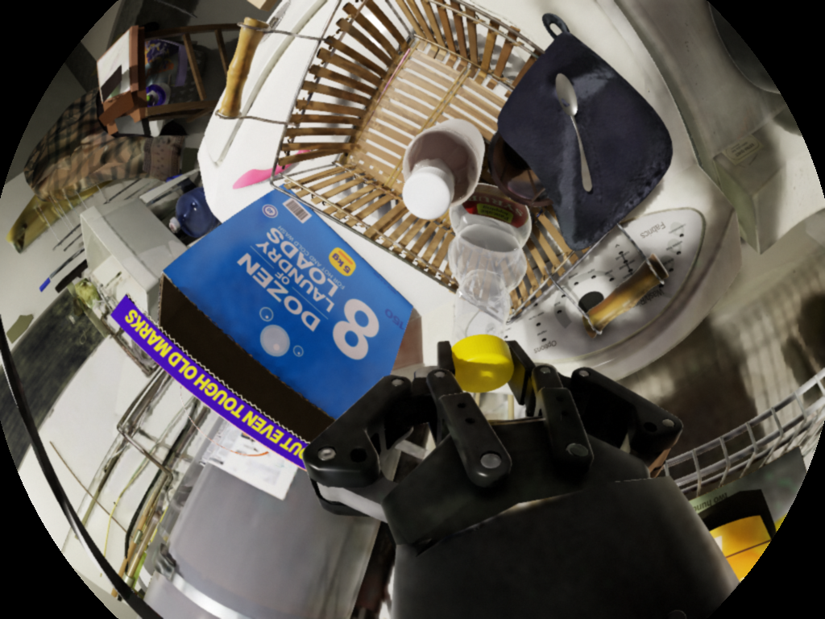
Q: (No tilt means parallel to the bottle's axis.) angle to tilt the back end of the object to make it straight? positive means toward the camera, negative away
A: +2°
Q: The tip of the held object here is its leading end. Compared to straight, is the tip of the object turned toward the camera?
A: Yes
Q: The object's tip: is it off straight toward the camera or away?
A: Toward, by 2°.
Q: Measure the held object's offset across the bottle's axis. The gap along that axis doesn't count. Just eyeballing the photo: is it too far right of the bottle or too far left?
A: It's too far right.
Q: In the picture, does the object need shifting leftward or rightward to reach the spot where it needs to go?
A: It needs shifting leftward.
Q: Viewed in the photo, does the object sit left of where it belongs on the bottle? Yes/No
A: No
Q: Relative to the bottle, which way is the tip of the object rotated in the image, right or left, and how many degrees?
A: Left, 13 degrees
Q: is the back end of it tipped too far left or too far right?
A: right
